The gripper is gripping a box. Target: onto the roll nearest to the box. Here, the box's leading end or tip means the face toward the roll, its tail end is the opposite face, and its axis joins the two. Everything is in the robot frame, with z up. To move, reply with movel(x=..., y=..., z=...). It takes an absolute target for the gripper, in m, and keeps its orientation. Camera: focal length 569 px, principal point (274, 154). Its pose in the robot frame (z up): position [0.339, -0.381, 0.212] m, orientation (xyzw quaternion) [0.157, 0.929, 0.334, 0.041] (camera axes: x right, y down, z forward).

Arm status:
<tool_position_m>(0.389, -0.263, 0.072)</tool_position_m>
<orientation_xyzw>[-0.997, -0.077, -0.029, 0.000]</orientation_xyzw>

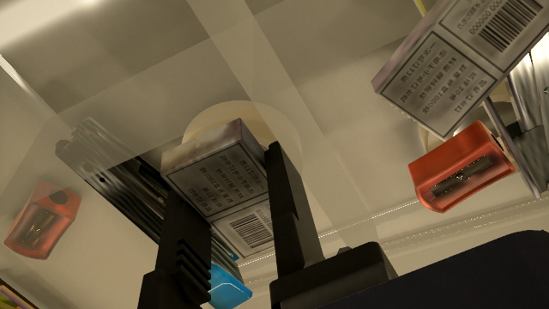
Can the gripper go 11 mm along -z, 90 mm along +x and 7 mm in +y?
movel(x=0.479, y=-0.256, z=0.061)
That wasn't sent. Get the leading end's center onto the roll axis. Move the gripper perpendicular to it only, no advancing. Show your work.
Now at (0.389, -0.263, 0.072)
Move by (0.004, 0.010, 0.000)
x: 0.389 + 0.004 = 0.393
y: -0.263 + 0.010 = -0.253
z: 0.072 + 0.000 = 0.072
Answer: movel(x=0.393, y=-0.253, z=0.072)
